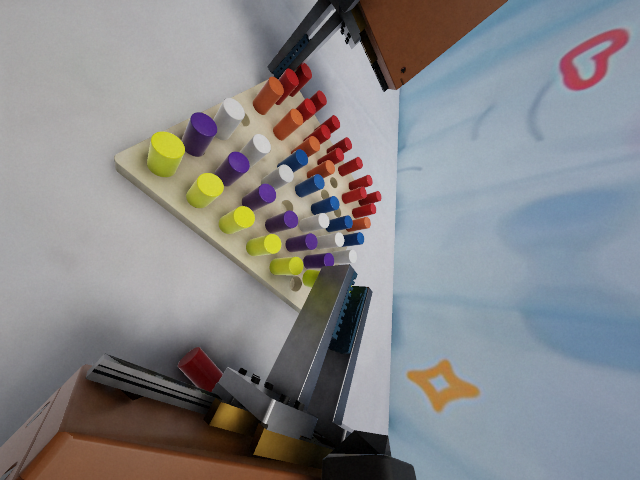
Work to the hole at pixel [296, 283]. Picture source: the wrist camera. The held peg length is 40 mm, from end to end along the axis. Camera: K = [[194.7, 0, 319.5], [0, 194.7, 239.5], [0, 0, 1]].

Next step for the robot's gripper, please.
Swing the held peg's tail end 6.6 degrees up in the image and 3.9 degrees away from the camera, pivoting on its leading end. Shift the held peg 5 mm down in the image and 8 mm away from the camera. Then slide it straight in.
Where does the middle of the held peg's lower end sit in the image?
x=309, y=278
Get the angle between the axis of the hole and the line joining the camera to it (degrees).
37.4
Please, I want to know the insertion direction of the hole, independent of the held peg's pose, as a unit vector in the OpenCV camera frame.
[-0.70, 0.12, 0.71]
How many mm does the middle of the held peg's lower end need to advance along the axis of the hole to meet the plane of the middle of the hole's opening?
27 mm
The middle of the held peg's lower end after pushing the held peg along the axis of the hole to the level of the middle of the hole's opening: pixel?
x=289, y=277
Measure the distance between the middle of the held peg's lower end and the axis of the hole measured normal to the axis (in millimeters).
9
